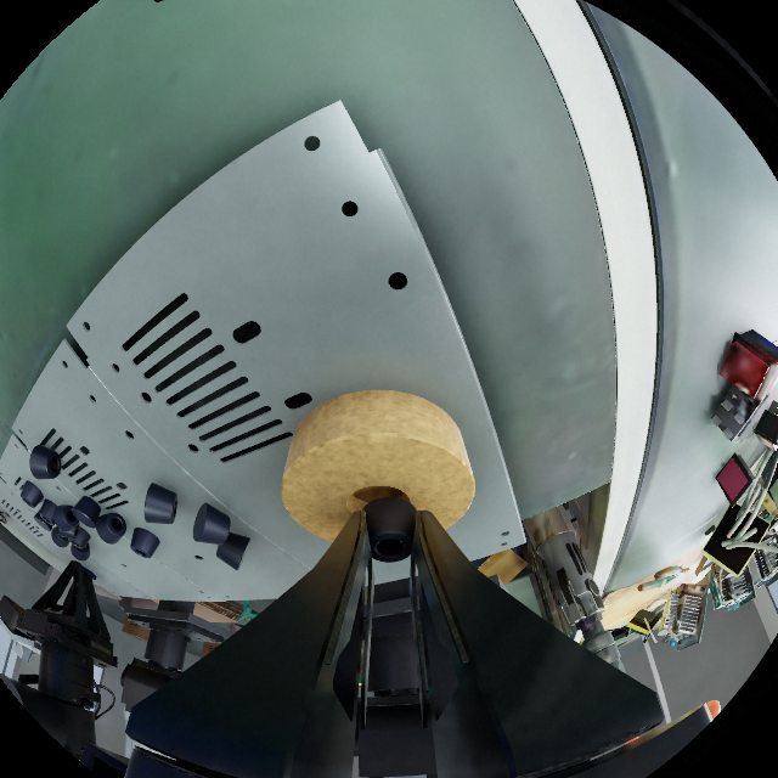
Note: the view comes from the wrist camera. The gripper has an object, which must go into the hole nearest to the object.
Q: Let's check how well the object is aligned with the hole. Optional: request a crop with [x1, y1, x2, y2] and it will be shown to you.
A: [320, 450, 480, 610]
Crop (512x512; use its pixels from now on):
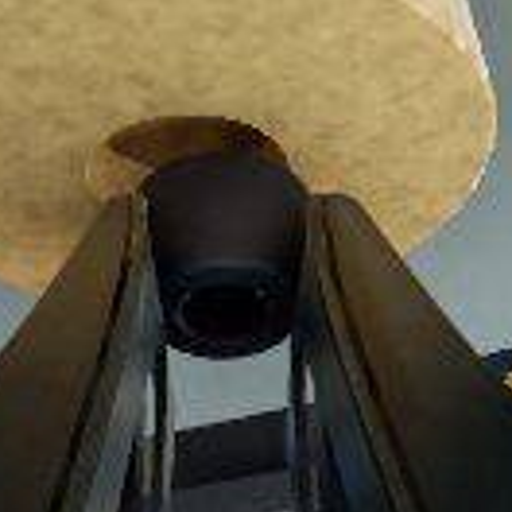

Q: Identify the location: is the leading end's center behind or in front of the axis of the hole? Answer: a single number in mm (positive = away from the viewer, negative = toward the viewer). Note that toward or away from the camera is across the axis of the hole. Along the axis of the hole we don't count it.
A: 3.0

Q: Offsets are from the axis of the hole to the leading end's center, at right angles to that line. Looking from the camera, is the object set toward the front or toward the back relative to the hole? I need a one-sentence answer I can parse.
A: It is set toward the back.

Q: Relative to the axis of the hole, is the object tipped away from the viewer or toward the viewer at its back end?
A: Toward

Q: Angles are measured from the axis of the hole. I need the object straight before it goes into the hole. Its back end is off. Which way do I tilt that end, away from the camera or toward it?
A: Away from the camera.

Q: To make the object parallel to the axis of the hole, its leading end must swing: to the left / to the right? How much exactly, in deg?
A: 1° left

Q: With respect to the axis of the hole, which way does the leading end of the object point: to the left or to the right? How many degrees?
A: 1° right

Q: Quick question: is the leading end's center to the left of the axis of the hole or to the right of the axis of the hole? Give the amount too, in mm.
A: 3.0 mm right
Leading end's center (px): (220, 217)
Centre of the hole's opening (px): (187, 176)
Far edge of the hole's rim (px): (191, 229)
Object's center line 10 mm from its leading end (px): (223, 293)
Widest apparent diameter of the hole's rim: 203 px
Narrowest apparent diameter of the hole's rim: 114 px
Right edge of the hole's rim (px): (289, 171)
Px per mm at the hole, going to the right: 10.4
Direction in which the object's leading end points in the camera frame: [-0.03, -0.38, 0.92]
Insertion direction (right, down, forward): [-0.05, -0.58, 0.82]
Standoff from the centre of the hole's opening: 3.1 mm
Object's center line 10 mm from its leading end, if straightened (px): (225, 307)
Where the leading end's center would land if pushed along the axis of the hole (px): (219, 192)
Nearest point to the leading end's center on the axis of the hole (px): (188, 202)
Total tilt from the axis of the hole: 13°
